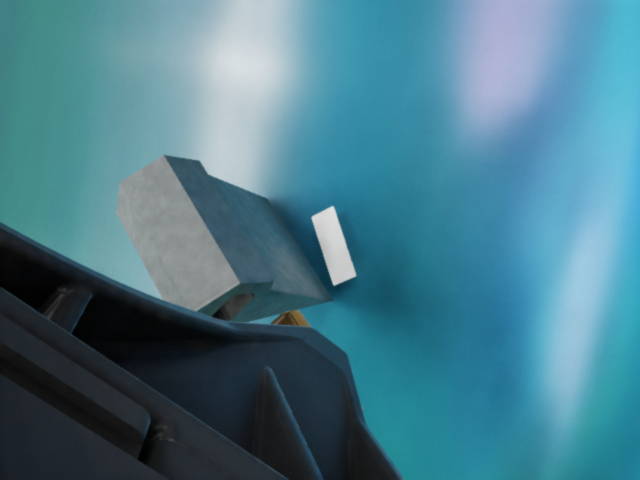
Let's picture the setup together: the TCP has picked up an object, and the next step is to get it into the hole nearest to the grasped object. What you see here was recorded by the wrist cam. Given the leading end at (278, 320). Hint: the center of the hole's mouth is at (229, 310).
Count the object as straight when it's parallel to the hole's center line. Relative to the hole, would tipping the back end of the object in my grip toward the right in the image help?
No
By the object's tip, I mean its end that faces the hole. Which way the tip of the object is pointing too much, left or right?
It points too much to the left.
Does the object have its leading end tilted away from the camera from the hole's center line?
No
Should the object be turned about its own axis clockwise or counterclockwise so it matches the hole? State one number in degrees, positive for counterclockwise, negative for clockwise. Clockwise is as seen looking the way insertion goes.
+6
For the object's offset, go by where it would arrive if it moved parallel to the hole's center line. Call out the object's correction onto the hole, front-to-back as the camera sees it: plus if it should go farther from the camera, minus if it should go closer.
-2.2 mm
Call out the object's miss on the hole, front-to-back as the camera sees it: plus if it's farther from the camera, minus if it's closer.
+2.2 mm
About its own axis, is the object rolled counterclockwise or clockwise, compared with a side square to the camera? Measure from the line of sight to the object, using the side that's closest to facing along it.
Counterclockwise
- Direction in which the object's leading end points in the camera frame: [-0.55, -0.78, 0.30]
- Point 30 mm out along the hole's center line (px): (294, 422)
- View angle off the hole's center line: 69°
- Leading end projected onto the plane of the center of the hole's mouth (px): (262, 294)
